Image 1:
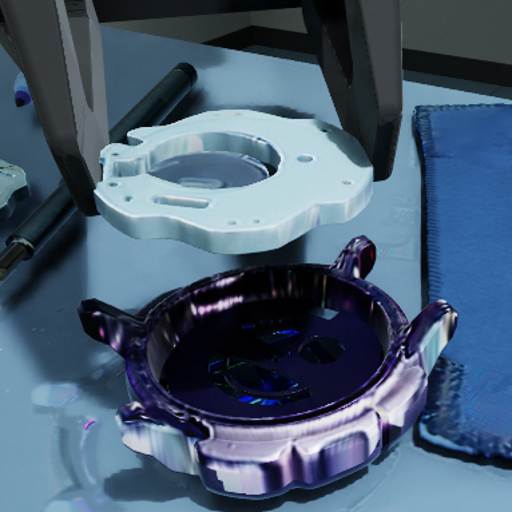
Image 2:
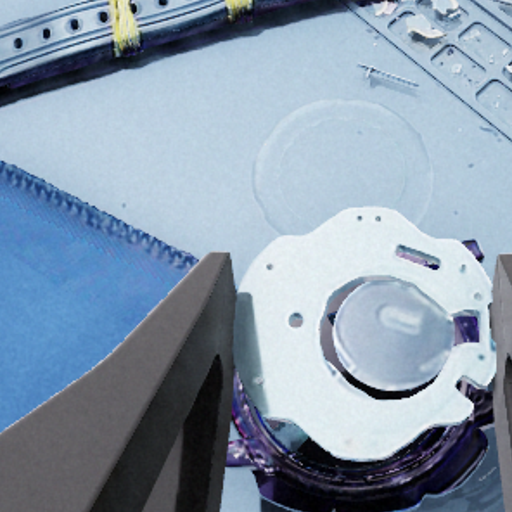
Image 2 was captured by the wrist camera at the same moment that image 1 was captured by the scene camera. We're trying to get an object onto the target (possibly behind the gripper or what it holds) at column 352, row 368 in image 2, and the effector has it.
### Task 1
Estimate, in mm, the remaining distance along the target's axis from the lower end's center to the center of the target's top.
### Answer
33 mm

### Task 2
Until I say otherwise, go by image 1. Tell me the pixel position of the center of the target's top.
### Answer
(276, 359)

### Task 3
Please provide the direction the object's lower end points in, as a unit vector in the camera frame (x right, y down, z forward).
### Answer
[-0.03, 0.75, 0.66]

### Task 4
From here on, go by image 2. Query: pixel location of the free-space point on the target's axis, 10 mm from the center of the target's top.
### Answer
(350, 356)

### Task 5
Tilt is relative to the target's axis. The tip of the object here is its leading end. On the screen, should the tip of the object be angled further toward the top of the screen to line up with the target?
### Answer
Yes

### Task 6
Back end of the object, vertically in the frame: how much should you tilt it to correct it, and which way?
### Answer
2°, down

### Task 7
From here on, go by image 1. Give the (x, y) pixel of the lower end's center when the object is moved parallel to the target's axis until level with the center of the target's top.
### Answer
(259, 356)

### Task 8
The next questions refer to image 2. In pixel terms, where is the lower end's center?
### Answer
(365, 333)

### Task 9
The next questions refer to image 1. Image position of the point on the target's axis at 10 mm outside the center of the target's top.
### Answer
(271, 312)

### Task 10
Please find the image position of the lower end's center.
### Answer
(237, 182)

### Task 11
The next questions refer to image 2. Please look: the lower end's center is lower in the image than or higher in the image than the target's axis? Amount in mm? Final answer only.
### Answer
2 mm lower

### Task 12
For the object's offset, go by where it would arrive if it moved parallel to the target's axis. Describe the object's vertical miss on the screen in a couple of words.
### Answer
Too far down

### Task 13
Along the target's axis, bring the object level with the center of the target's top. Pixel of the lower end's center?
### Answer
(366, 376)
